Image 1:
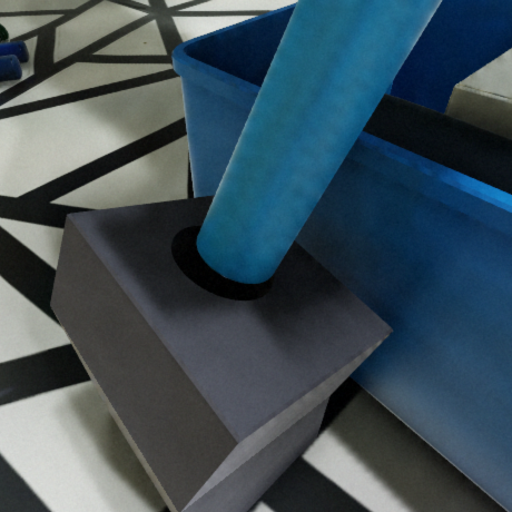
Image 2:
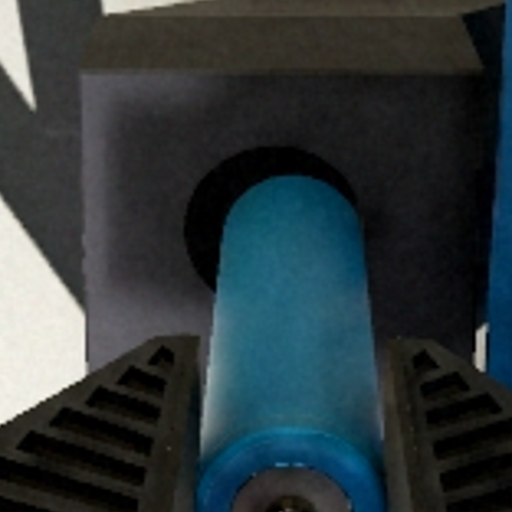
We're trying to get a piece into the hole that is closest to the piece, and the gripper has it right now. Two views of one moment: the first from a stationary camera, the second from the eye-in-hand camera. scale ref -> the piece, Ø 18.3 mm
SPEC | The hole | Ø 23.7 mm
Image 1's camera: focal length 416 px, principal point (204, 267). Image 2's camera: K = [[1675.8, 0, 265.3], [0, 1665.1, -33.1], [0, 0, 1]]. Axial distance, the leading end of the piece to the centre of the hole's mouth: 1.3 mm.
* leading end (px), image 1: (235, 255)
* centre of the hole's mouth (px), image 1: (223, 260)
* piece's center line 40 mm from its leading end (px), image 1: (330, 71)
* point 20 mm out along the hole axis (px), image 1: (263, 182)
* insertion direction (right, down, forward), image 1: [-0.35, 0.72, 0.60]
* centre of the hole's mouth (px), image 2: (273, 230)
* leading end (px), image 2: (292, 238)
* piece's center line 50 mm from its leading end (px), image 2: (291, 429)
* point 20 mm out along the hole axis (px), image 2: (274, 294)
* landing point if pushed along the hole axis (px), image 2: (292, 234)
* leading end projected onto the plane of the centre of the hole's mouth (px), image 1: (232, 259)
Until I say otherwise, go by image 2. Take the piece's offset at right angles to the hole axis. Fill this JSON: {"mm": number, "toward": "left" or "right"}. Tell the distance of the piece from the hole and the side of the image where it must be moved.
{"mm": 2.4, "toward": "left"}
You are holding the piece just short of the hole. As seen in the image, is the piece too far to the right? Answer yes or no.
Yes
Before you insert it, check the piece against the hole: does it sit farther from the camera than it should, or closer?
Farther
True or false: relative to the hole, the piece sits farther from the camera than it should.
True
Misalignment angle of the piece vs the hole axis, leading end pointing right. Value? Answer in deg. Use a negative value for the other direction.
1
